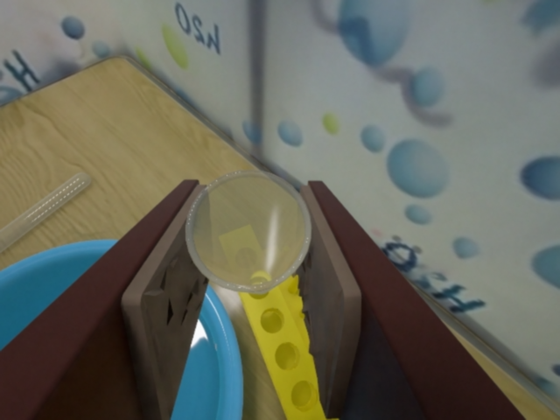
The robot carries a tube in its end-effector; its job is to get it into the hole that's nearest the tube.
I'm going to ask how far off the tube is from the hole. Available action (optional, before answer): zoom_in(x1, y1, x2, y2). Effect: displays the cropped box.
zoom_in(210, 240, 310, 340)
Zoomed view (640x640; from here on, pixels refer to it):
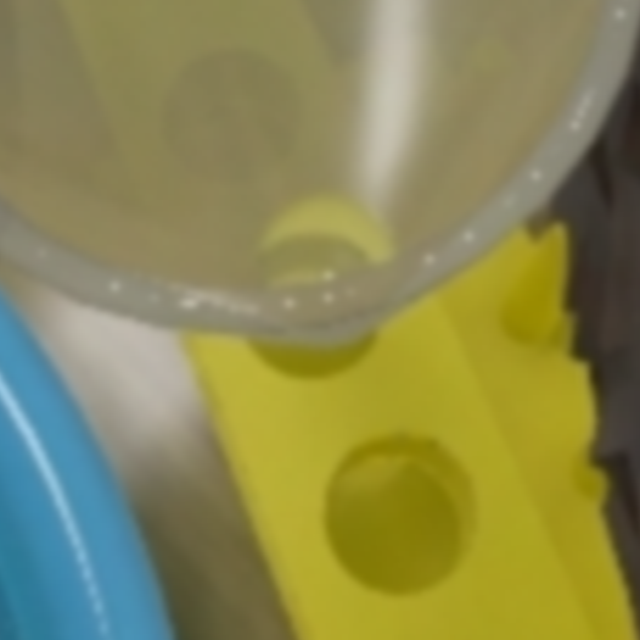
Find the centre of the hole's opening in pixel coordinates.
x=312, y=303
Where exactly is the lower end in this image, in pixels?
x=328, y=269
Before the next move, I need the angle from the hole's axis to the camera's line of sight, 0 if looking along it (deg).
12°
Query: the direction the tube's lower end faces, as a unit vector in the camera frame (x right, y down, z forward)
[-0.05, 0.29, 0.96]
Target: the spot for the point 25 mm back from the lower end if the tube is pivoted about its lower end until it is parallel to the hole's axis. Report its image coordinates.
x=332, y=220
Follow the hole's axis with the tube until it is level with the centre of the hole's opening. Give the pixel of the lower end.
x=323, y=321
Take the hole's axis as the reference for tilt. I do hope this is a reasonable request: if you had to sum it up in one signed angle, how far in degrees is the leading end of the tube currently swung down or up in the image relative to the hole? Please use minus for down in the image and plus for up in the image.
+11°
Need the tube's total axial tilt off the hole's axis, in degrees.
11°
